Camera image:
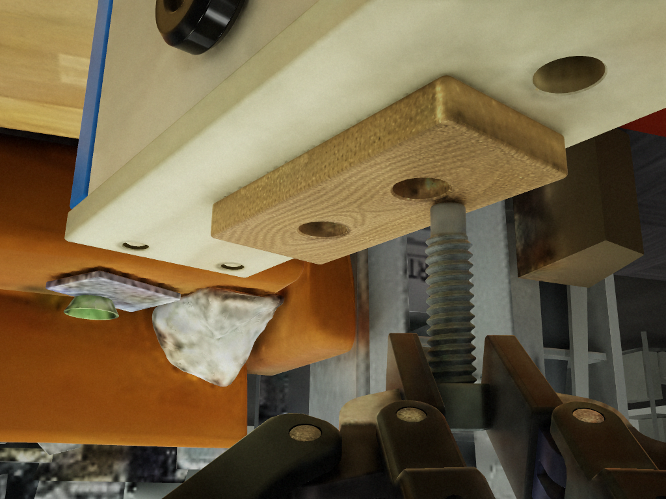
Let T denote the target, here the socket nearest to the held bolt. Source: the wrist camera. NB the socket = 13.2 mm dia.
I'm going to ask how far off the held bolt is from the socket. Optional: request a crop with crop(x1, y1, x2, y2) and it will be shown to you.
crop(370, 130, 590, 350)
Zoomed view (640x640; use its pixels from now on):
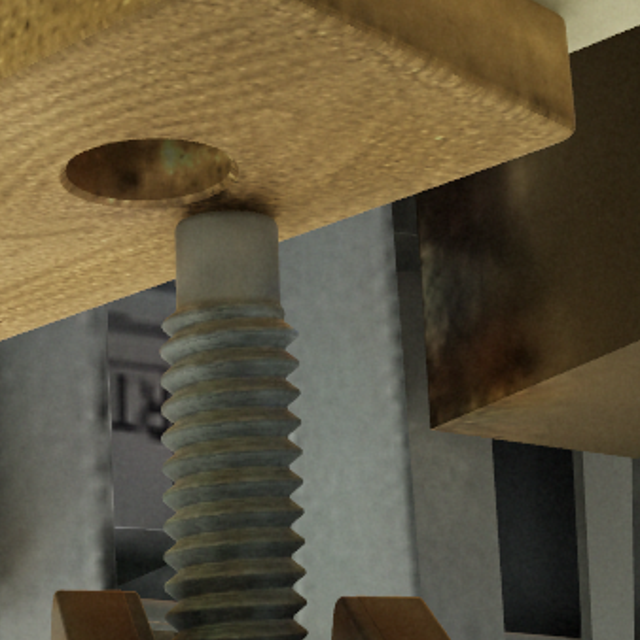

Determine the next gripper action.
Swing the held bolt's back end 7° to the near side, pivoting on its leading end. Shift the held bolt 0.61 cm left and 0.89 cm to the near side. Then push it straight in.
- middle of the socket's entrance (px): [148, 174]
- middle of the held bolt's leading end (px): [226, 221]
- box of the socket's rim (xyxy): [65, 140, 232, 205]
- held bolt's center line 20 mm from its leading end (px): [231, 459]
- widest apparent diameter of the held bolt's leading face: 103 px
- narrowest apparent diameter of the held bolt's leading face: 25 px
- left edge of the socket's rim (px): [65, 178]

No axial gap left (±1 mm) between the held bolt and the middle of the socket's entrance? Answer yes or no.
yes
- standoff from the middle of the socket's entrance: 0.07 cm
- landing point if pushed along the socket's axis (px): [225, 213]
